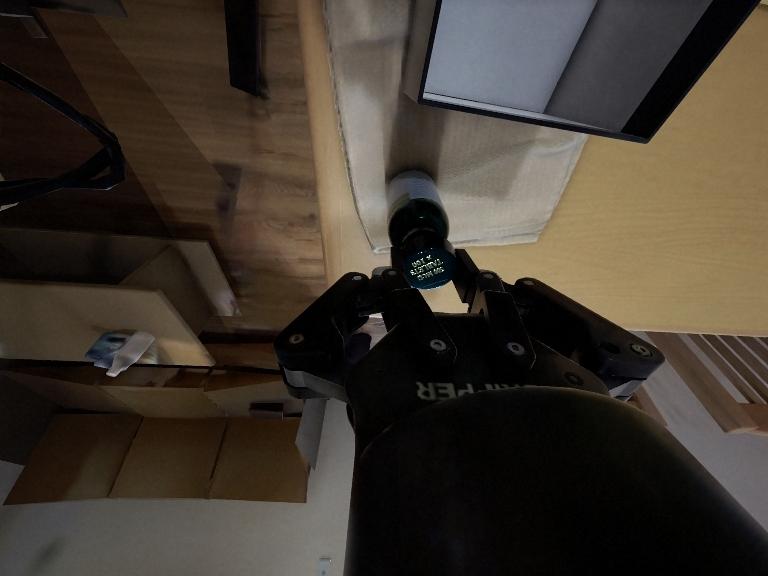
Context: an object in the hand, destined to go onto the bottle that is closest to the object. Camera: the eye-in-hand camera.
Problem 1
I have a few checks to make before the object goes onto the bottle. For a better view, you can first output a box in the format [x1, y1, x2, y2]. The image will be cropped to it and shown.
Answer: [360, 200, 460, 300]
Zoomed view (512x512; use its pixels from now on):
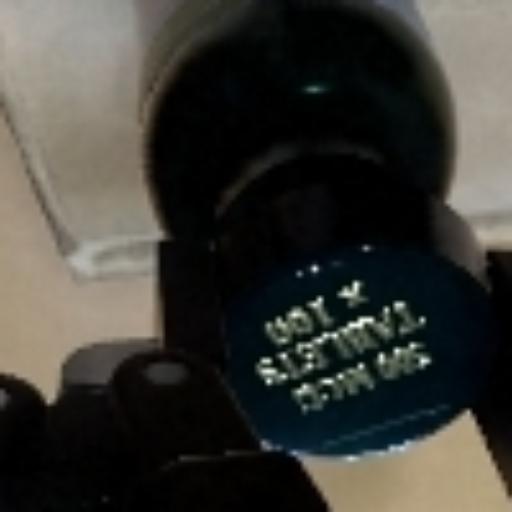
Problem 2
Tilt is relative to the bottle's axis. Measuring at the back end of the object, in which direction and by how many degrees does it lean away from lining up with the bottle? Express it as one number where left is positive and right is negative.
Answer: +3.4°
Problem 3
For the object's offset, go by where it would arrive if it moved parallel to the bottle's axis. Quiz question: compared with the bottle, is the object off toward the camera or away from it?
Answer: Away from it
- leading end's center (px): (340, 295)
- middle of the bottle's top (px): (318, 249)
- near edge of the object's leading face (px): (313, 181)
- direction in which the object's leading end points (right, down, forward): [0.03, -0.75, 0.66]
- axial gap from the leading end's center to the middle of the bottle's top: 7.2 mm
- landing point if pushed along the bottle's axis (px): (333, 265)
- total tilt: 6.0°
